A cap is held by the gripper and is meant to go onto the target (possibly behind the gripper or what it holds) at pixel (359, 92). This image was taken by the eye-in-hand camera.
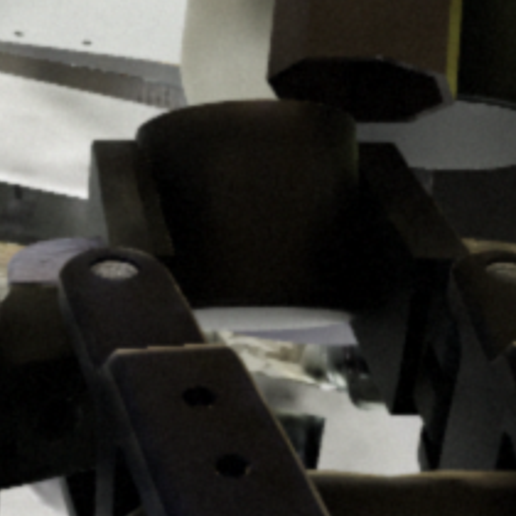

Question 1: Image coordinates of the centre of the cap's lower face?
(243, 129)
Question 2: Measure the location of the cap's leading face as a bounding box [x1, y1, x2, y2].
[135, 97, 356, 156]
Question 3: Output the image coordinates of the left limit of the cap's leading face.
(134, 134)
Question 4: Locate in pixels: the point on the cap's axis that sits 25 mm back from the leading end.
(248, 309)
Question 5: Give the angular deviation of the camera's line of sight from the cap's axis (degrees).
75 degrees
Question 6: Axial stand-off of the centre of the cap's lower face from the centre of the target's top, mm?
5.8 mm
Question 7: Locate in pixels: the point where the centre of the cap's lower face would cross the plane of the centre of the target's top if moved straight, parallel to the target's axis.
(248, 90)
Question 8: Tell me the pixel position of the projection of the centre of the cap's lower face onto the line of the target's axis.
(355, 132)
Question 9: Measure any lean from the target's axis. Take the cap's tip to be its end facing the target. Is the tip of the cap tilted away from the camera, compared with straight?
No
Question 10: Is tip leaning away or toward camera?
toward
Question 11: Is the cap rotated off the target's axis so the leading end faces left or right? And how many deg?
Left, 7 degrees
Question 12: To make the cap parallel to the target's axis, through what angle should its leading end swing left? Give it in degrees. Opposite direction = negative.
-7
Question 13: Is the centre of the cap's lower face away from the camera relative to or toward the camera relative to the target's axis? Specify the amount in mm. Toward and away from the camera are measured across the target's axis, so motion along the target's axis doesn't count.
Away, 2.6 mm
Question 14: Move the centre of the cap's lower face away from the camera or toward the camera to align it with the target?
Toward
